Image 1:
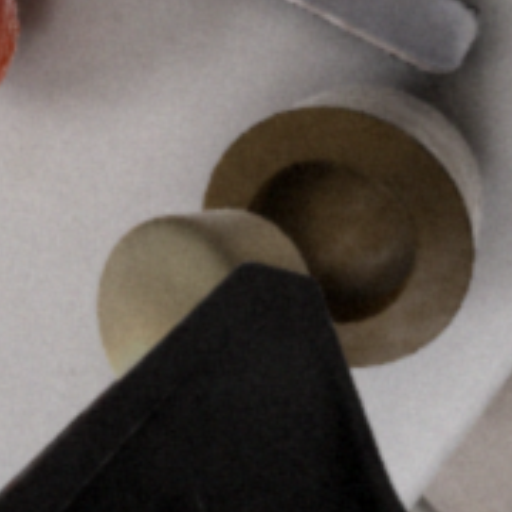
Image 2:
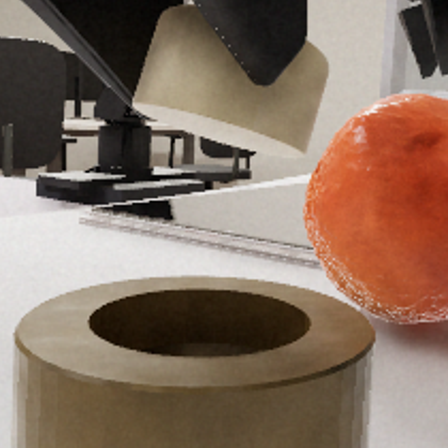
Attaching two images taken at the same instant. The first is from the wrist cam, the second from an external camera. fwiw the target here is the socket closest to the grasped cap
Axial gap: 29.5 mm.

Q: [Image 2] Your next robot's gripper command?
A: Tilt the grasped cap's rear end 14° left and 9° closer to the camera, pivoting on its leading end. Shift the grasped cap 7.0 mm closer to the camera. Then guide it straight in.
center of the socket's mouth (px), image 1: [324, 244]
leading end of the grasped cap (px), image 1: [233, 300]
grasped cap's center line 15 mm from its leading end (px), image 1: [175, 319]
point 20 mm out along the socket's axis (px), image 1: [293, 283]
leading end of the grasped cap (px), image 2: [219, 132]
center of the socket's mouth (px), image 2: [202, 317]
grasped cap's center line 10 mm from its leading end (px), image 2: [236, 76]
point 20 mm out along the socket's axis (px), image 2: [208, 193]
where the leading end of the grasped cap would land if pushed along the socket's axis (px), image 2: [211, 305]
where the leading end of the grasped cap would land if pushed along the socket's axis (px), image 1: [290, 239]

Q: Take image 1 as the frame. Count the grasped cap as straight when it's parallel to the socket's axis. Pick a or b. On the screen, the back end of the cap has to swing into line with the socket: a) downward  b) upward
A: a

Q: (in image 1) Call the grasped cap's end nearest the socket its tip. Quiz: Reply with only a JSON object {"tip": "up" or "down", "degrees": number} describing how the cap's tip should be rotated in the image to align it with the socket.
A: {"tip": "up", "degrees": 12}
